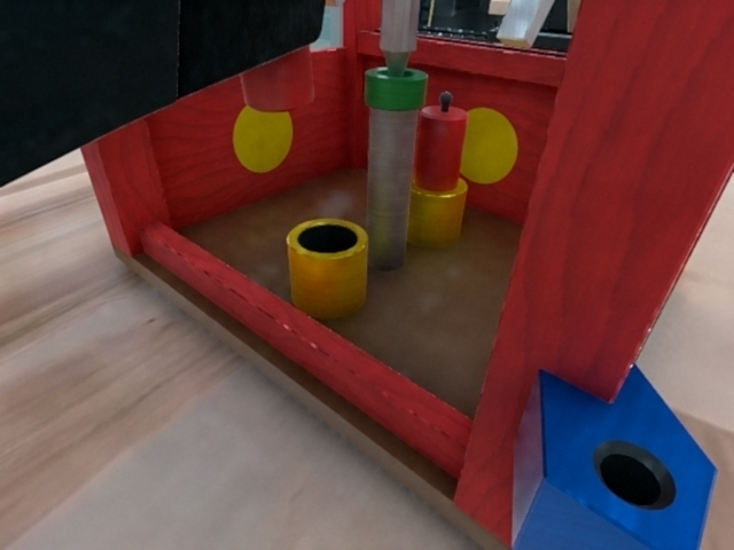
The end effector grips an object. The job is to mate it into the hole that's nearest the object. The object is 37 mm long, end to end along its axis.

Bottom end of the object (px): (280, 102)
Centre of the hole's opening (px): (327, 236)
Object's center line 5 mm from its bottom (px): (277, 76)
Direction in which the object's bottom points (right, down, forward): [0.02, 0.79, 0.62]
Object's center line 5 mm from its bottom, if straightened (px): (278, 76)
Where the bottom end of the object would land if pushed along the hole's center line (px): (290, 239)
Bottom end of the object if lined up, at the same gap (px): (324, 101)
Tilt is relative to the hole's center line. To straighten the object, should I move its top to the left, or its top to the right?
Top to the right
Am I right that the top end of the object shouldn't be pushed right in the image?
No
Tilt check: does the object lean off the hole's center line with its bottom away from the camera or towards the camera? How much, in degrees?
Away, 3 degrees
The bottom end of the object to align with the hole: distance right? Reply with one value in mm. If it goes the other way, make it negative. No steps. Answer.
+9.1
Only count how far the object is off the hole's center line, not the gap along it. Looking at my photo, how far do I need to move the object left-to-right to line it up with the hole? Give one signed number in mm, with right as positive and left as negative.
+9.1 mm
